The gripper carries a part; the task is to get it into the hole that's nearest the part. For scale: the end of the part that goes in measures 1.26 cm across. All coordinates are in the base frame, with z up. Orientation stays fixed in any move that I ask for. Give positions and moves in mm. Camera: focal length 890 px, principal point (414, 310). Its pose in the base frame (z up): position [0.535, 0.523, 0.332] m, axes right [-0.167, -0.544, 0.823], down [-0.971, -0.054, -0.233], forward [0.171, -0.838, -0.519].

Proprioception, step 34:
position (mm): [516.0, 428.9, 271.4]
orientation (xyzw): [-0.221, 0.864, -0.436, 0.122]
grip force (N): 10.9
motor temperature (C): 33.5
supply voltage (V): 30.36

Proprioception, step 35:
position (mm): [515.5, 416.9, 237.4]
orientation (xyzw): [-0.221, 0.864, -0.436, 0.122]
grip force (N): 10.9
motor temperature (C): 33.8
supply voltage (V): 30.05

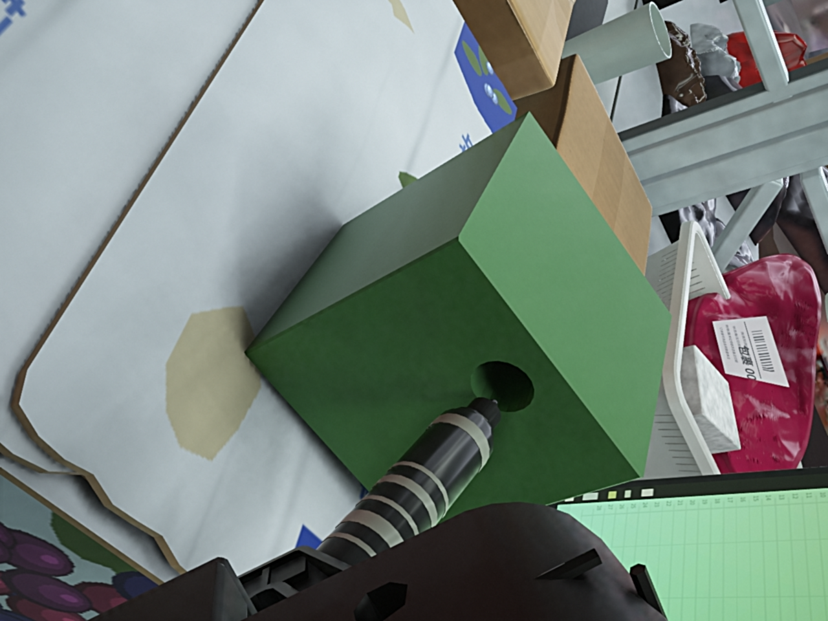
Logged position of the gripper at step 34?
[516.0, 428.9, 271.4]
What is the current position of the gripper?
[515.5, 416.9, 237.4]
